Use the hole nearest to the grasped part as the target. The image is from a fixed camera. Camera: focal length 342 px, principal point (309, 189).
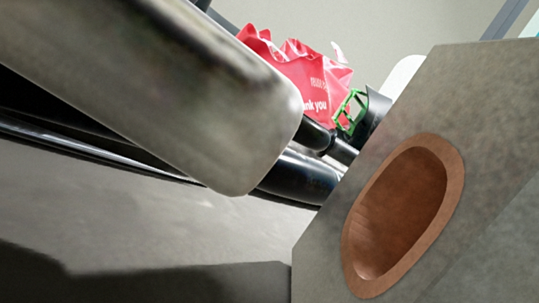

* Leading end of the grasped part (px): (274, 148)
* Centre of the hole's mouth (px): (389, 208)
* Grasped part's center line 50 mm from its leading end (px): (78, 12)
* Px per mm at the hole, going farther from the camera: 1.7
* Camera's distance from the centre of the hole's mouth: 9.2 cm
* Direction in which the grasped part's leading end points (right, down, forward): [0.79, 0.53, 0.31]
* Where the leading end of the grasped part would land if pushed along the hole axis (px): (378, 210)
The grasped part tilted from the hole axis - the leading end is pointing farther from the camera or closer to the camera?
Farther
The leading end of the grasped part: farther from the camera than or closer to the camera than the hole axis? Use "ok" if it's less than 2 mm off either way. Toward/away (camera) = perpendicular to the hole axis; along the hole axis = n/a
Farther
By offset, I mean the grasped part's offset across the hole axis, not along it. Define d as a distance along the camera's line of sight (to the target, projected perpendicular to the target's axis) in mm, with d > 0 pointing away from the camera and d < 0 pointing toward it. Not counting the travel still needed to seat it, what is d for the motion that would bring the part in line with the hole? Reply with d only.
-5.0
